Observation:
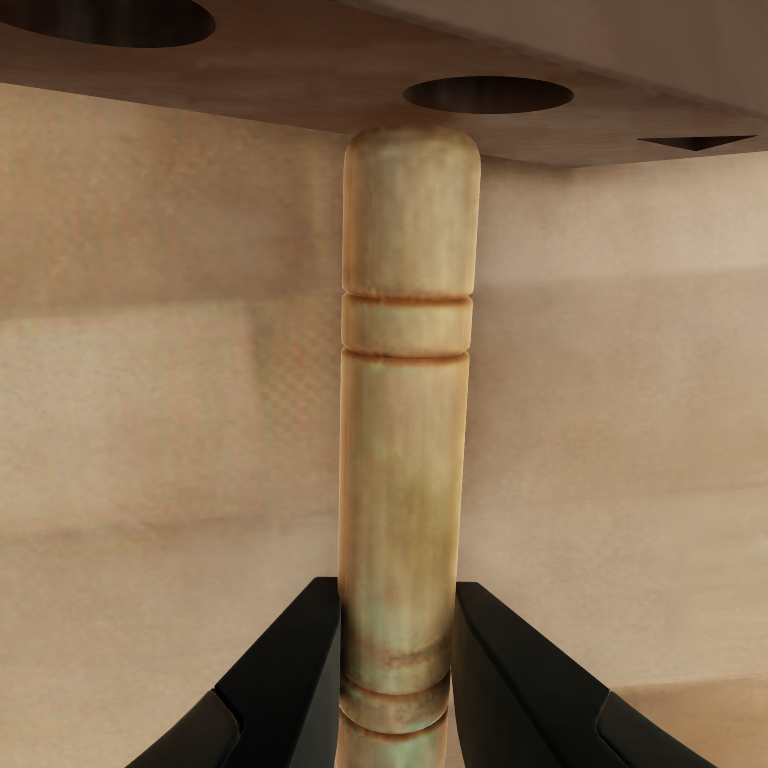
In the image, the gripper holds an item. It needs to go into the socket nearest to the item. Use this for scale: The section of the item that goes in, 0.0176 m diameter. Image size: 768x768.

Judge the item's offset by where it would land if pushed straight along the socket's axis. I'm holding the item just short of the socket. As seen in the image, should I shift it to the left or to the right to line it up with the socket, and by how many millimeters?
To the right, 8.3 mm

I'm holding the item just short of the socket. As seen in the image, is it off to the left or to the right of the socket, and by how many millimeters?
To the left, 8.3 mm

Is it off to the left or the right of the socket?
left

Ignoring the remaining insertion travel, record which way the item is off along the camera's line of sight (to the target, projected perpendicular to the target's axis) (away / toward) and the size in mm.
Away, 10.2 mm

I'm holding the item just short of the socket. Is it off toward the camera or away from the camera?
It's off away from the camera.

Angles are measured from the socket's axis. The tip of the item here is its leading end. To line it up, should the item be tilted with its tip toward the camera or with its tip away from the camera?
Tilt it 1.7° with its tip away from the camera.
